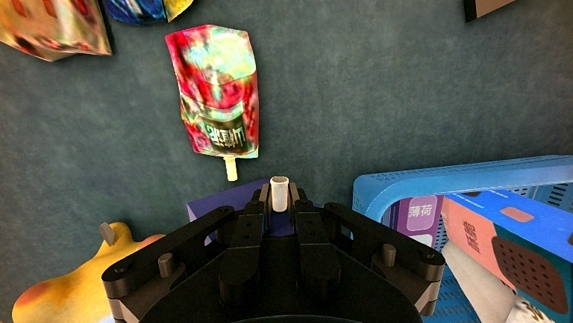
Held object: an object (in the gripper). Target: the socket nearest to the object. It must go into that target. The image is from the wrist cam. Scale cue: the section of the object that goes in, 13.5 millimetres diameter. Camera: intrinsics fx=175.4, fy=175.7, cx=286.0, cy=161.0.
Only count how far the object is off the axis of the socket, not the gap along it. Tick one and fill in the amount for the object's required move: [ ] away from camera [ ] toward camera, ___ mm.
Away from camera, 5.4 mm
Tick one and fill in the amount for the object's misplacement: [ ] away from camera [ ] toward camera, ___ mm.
Toward camera, 5.4 mm
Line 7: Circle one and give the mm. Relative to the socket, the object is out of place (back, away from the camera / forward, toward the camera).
Forward, toward the camera, 5.4 mm
